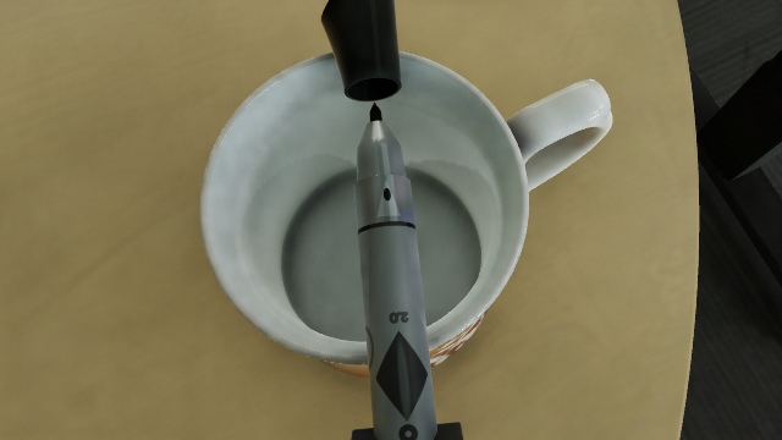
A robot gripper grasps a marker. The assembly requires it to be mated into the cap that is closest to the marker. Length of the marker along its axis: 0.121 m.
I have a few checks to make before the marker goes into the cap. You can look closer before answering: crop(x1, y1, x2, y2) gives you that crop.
crop(270, 60, 440, 230)
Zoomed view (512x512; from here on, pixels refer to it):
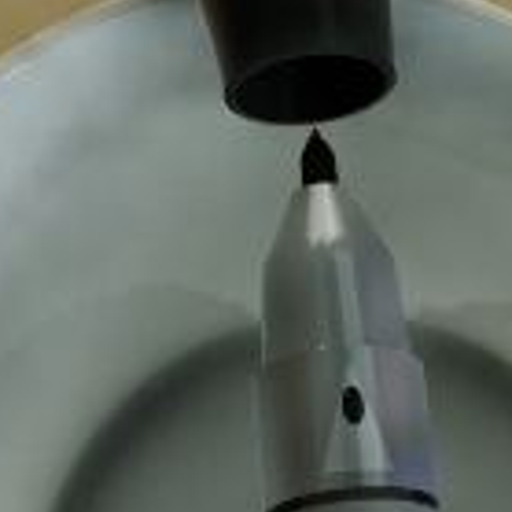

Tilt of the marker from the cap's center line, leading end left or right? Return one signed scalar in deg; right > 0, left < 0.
+0.9

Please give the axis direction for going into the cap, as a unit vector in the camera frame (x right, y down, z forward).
[-0.11, -0.96, 0.26]

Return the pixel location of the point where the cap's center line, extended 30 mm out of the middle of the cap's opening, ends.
[345, 398]

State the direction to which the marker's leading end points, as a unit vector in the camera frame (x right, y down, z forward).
[-0.09, -0.95, 0.28]

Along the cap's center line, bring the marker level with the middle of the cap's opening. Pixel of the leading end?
[309, 81]

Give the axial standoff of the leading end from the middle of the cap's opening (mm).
4.5 mm

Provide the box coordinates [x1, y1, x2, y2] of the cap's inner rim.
[234, 54, 385, 121]

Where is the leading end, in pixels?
[314, 126]

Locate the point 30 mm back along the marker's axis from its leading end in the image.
[344, 440]

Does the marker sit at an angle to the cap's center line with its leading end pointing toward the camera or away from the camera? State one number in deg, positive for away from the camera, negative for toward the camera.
+1.5

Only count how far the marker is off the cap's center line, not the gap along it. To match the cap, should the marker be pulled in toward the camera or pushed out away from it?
Pushed out

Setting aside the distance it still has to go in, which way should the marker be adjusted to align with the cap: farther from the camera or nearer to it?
Farther

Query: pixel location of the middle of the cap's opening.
[310, 88]

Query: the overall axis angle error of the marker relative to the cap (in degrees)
1.7°
